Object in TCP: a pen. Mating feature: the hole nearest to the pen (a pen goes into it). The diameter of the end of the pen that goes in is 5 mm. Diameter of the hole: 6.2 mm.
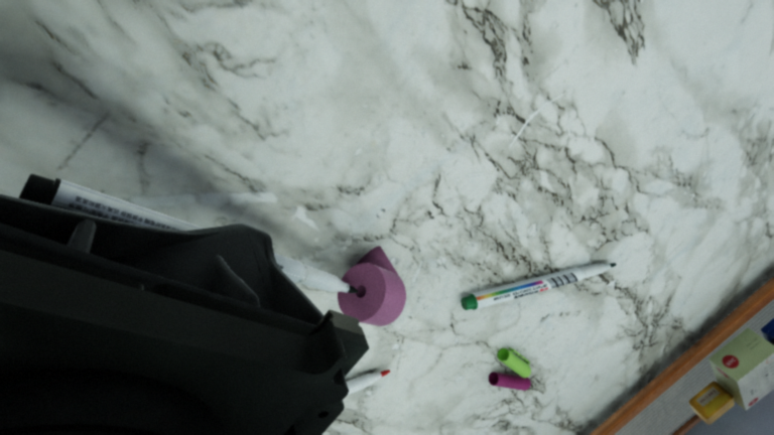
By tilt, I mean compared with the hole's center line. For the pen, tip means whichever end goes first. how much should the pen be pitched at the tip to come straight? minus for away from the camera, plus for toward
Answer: -14°

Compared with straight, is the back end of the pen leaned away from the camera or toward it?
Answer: Away from the camera

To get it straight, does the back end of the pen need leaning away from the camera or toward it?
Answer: Toward the camera
